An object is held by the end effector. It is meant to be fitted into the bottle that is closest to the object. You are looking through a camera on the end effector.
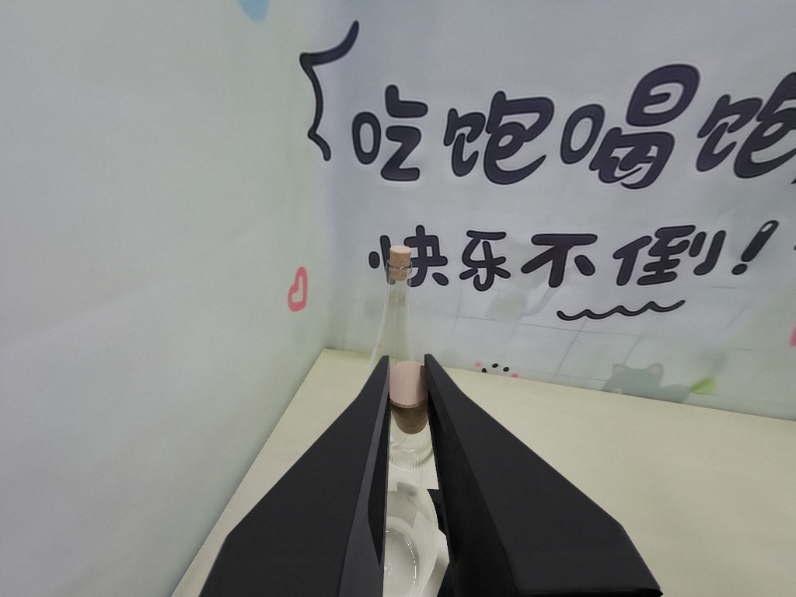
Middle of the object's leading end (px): (411, 417)
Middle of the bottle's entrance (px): (409, 424)
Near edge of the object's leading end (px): (409, 435)
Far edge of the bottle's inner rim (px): (412, 406)
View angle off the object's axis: 25°
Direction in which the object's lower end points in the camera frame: [0.08, 0.78, 0.62]
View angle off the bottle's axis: 31°
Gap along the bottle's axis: 6 mm
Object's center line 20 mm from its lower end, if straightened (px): (415, 392)
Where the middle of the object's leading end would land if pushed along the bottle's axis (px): (410, 423)

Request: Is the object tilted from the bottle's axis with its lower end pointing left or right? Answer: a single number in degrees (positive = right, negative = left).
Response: 7

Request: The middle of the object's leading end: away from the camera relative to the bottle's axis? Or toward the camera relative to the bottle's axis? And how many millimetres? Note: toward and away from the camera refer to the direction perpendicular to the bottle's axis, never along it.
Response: 1 mm away

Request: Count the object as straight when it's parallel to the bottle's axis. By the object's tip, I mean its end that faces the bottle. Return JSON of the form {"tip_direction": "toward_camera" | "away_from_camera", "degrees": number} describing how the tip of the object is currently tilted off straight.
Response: {"tip_direction": "away_from_camera", "degrees": 8}

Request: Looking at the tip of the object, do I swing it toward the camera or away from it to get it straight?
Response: Toward

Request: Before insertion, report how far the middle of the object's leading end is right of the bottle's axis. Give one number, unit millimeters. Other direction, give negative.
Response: 1
